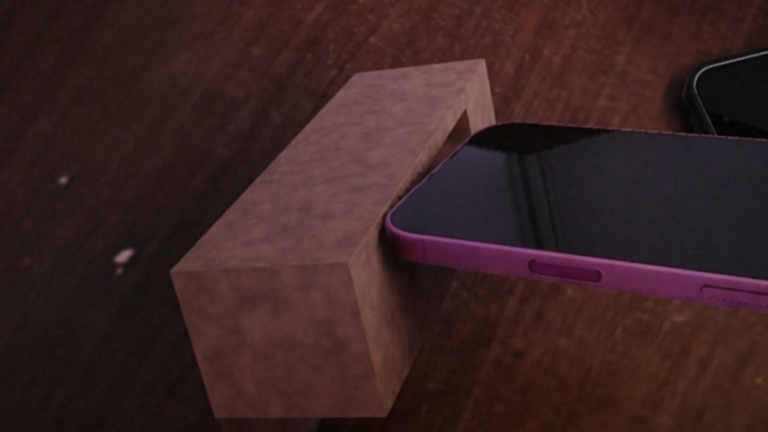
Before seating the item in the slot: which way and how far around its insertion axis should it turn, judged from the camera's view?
clockwise 2°

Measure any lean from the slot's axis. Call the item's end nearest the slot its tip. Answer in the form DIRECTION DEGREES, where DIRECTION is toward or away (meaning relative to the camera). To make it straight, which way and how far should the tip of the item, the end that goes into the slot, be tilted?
toward 10

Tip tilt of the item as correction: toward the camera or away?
As correction, the tip should be tilted 10° toward the camera.

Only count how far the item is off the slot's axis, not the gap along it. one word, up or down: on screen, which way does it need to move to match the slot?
up

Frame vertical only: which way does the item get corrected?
Toward the top

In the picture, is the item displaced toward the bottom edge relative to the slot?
Yes

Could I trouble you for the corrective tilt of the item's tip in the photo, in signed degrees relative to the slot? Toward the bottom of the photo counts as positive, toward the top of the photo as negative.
+9°

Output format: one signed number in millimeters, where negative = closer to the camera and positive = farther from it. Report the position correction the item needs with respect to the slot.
28.2

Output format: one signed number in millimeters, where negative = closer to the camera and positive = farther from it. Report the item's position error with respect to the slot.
-28.2

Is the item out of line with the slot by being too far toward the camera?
Yes
